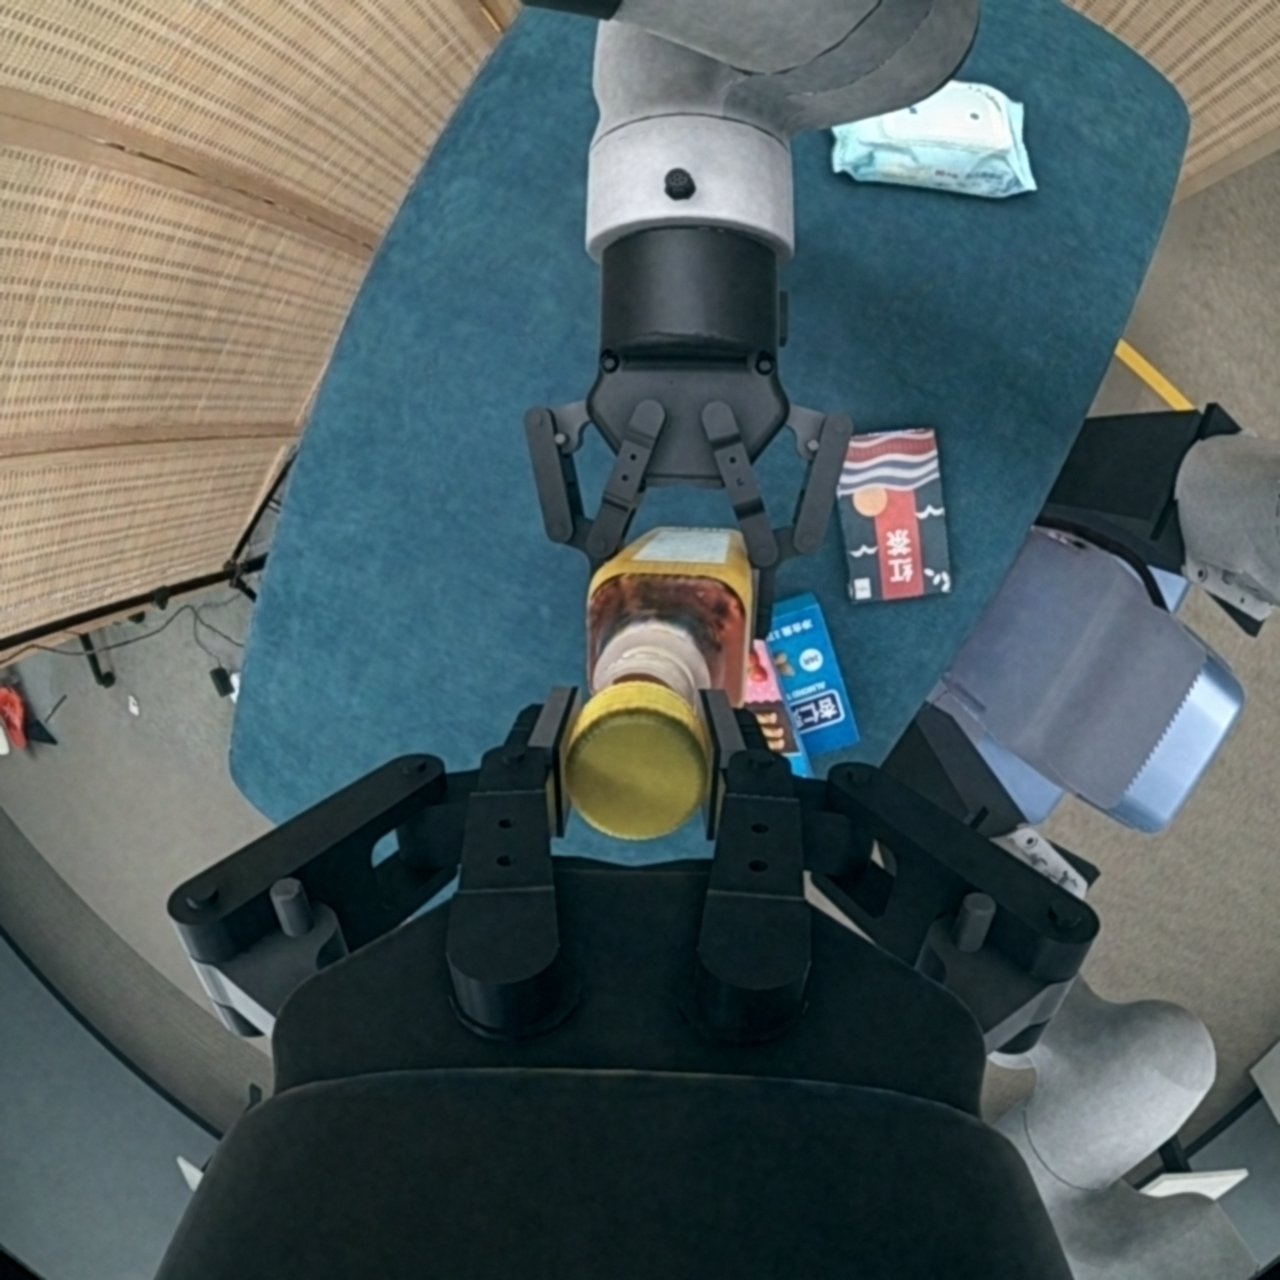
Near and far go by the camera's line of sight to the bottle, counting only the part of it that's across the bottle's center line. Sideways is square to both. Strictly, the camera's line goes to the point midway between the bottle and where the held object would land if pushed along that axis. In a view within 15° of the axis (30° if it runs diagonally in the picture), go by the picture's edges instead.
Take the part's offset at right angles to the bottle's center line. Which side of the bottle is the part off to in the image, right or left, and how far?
Right, 2.2 mm
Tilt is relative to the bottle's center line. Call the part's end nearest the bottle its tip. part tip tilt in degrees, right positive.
-7
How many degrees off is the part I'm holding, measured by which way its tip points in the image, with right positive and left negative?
-7°
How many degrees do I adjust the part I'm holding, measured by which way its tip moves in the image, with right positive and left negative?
7°
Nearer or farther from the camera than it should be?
farther
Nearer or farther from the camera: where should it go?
nearer
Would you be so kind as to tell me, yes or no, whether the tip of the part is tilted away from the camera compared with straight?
Yes
